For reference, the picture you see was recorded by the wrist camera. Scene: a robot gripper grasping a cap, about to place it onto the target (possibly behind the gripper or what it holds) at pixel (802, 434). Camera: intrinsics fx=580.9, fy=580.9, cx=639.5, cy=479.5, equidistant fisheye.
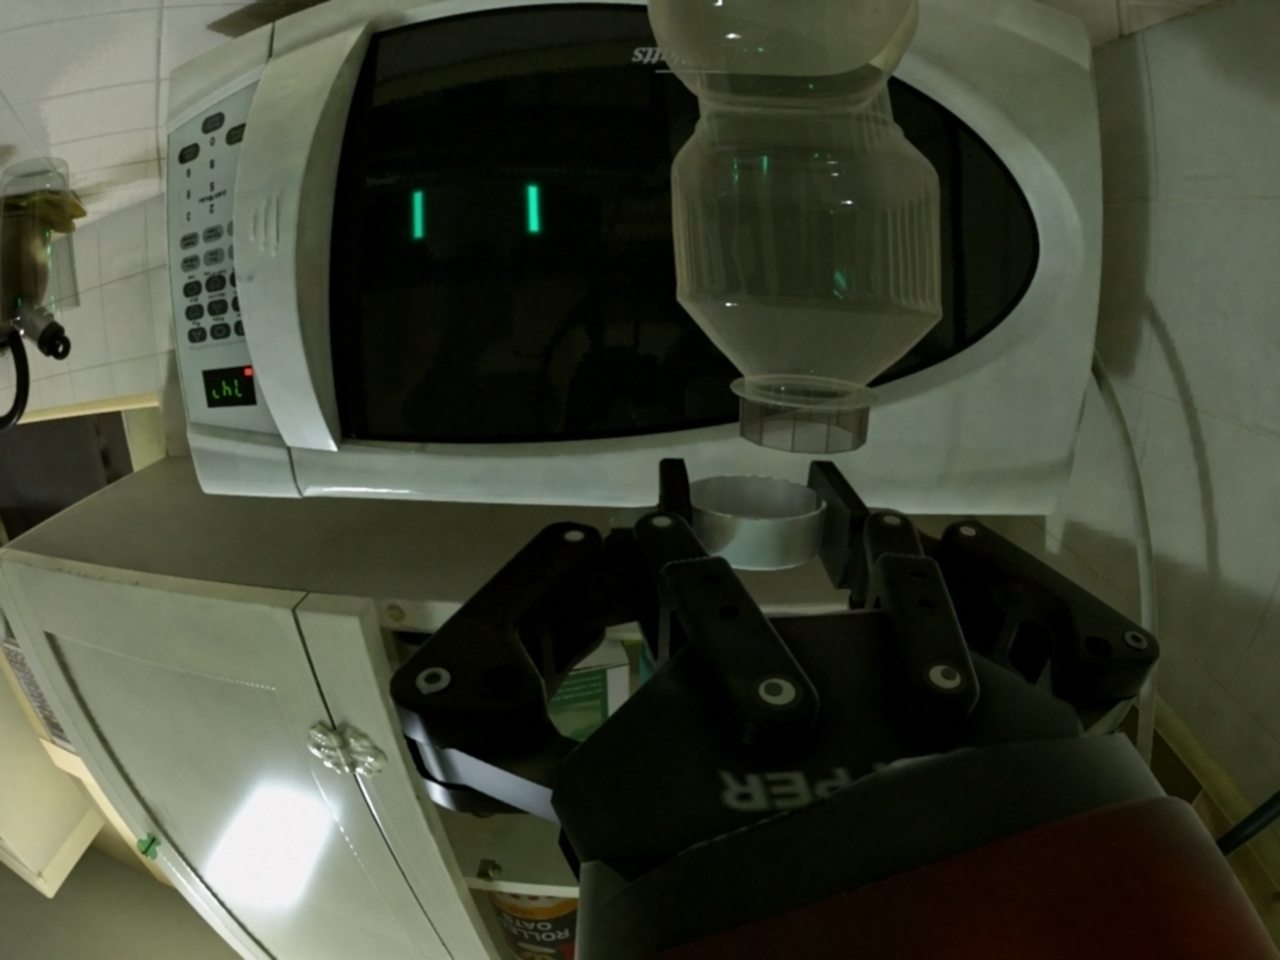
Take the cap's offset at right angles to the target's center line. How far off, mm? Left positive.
11.9 mm
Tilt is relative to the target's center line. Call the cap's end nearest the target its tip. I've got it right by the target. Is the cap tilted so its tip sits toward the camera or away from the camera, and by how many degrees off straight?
Tip away from the camera, 4.1°
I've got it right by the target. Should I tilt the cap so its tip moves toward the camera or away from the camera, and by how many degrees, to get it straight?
Tip toward the camera, 4.1°
